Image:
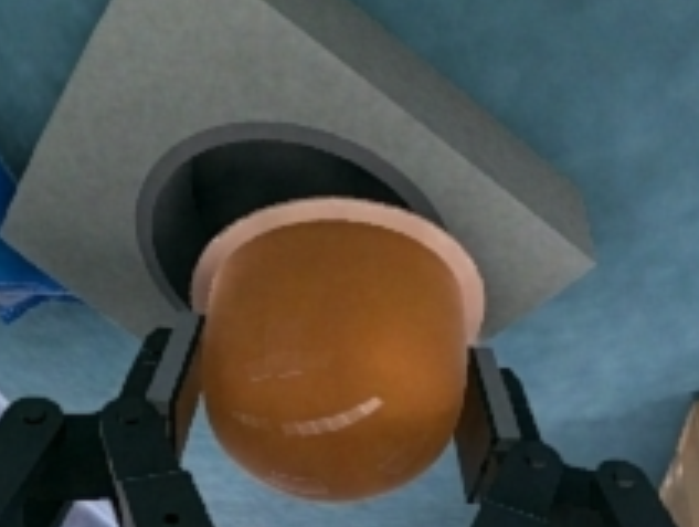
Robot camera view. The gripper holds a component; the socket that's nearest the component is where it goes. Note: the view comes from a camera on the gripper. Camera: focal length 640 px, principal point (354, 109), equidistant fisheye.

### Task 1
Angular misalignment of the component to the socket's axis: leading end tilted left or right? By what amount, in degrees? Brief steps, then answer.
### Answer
Leading end at (337, 312)
50 mm back along its center line: (328, 471)
If it were straight, that would be at (295, 464)
The difference has a component of 33.5 px right
At about 4.48 px/mm, that's 33.5 / 4.48 = 7.5 mm
Its rear end leans asin(7.5 / 50) = 9° that way, so its leading end points left
Answer: left, 9°

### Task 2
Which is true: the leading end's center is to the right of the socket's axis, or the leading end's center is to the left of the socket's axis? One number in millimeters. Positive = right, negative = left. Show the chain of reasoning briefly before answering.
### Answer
Leading end at (337, 312), socket at (288, 268)
Gap along the axis ≈ 9.9 mm
Pushed straight in, it lands at (343, 287)
Its miss has a component of 58.6 px right
Scale that way ≈ 3.49 px/mm
Offset = 58.6 / 3.49 = 16.8 mm
Answer: 16.8
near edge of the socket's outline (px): (321, 149)
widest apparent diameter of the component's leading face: 292 px
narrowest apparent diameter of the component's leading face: 197 px
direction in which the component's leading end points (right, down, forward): [0.02, -0.49, 0.87]
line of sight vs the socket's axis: 45°
